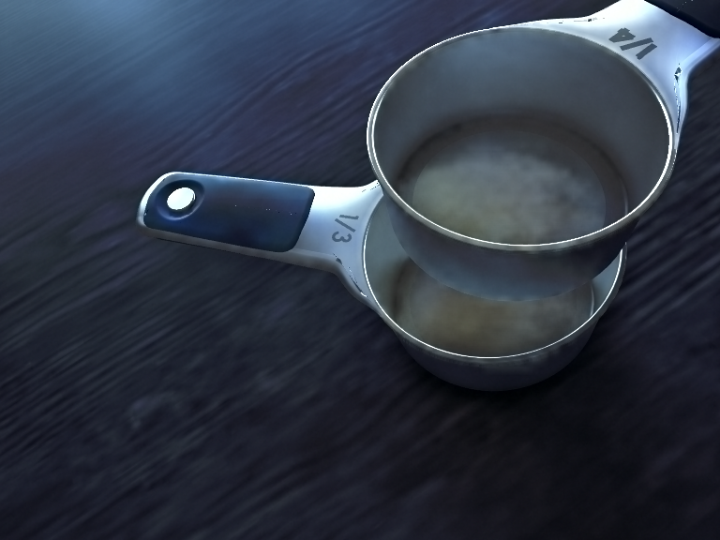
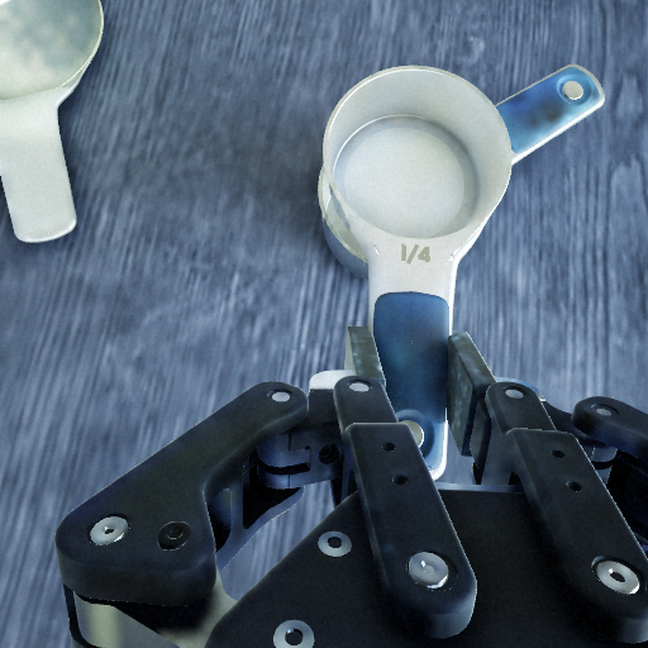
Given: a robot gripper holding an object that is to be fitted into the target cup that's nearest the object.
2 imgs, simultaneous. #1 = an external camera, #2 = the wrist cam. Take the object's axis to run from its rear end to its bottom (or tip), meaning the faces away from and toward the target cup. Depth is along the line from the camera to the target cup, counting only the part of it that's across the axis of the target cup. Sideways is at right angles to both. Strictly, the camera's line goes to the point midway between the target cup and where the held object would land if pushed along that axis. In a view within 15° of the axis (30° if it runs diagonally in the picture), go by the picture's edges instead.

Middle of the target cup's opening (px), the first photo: (487, 241)
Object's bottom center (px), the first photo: (506, 201)
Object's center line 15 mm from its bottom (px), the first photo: (512, 158)
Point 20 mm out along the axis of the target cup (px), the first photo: (483, 191)
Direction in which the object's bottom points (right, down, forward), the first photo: [0.11, 0.53, 0.84]
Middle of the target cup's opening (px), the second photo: (402, 192)
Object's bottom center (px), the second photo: (404, 184)
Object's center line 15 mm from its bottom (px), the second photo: (412, 165)
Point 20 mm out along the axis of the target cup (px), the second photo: (415, 166)
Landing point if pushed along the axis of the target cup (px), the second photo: (395, 202)
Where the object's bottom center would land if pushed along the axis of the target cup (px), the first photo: (507, 237)
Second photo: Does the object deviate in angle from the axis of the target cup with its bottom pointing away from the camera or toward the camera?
Away
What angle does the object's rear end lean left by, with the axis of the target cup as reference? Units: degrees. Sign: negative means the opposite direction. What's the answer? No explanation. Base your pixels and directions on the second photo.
1
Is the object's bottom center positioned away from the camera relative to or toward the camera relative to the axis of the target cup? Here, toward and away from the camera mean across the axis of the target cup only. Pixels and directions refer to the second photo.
Toward
